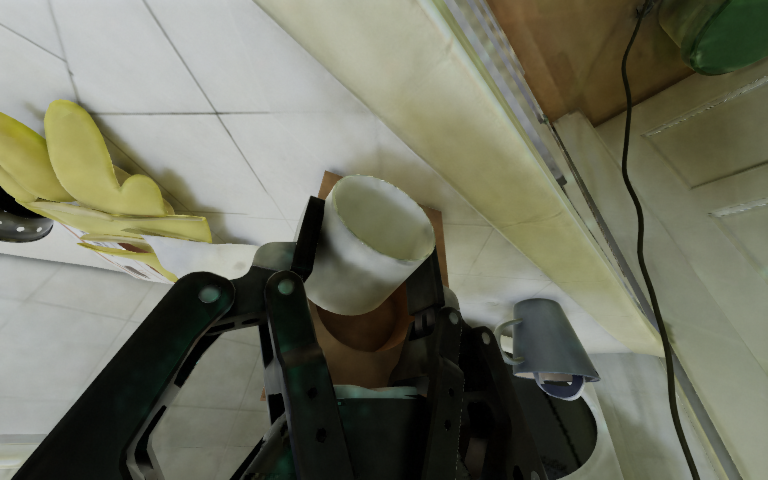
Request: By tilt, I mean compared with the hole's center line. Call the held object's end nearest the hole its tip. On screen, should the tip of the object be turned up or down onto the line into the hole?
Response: up
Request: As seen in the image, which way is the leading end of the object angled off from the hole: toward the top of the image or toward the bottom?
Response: bottom
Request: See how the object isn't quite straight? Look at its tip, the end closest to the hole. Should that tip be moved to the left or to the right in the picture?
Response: Right
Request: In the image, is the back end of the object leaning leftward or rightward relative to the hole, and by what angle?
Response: Rightward, 7°
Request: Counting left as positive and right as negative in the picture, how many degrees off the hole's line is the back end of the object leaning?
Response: -7°
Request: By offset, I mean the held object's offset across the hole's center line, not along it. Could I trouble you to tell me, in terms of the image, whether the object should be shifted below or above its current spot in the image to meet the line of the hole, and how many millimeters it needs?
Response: Below, 12.6 mm
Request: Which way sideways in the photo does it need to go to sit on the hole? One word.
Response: right
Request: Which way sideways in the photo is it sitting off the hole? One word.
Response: left
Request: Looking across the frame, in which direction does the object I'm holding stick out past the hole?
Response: To the left.
